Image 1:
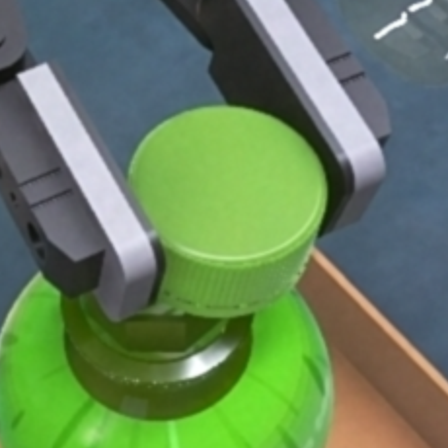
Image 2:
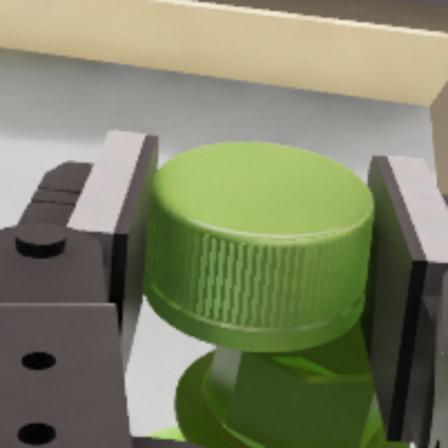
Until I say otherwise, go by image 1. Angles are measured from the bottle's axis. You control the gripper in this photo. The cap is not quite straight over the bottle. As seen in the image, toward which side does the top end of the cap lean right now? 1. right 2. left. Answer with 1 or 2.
1
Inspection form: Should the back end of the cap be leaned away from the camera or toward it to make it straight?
The back end should be leaned 2.9° toward the camera.
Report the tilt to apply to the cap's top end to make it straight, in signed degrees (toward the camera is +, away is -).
+2.9°
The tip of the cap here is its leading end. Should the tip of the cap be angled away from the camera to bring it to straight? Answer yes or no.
yes
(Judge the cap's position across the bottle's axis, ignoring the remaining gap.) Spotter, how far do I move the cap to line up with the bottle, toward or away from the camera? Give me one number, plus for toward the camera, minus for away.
+2.7 mm
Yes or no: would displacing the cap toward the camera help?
Yes
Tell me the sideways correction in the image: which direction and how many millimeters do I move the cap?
Left, 8.9 mm
